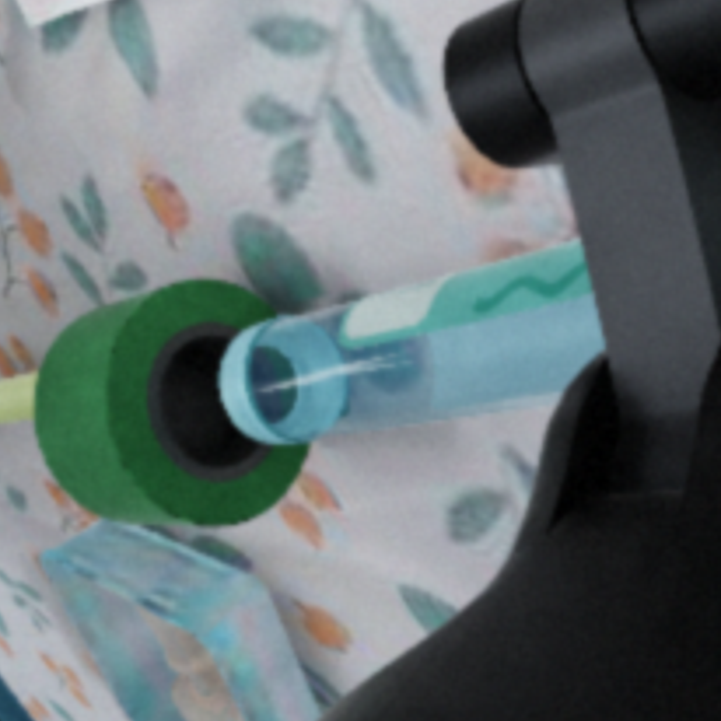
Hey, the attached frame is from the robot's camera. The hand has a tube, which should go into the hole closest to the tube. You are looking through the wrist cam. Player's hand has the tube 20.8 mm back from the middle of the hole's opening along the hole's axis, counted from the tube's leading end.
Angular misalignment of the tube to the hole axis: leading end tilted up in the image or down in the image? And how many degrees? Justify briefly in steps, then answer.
Leading end at (266, 384)
50 mm back along its center line: (396, 359)
If it were straight, that would be at (398, 362)
The difference has a component of 2.9 px up in the image
At about 4.5 px/mm, that's 2.9 / 4.5 = 0.6 mm
Its back end leans asin(0.6 / 50) = 1° that way, so its leading end points down in the image
Answer: Down, 1 deg
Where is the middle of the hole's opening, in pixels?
(216, 401)
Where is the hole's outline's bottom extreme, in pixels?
(227, 467)
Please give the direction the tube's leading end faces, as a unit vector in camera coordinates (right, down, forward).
[-0.66, 0.24, 0.72]
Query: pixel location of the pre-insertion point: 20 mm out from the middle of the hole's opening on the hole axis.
(259, 395)
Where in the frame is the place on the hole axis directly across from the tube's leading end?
(261, 394)
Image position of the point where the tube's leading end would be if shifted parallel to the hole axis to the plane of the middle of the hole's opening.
(222, 392)
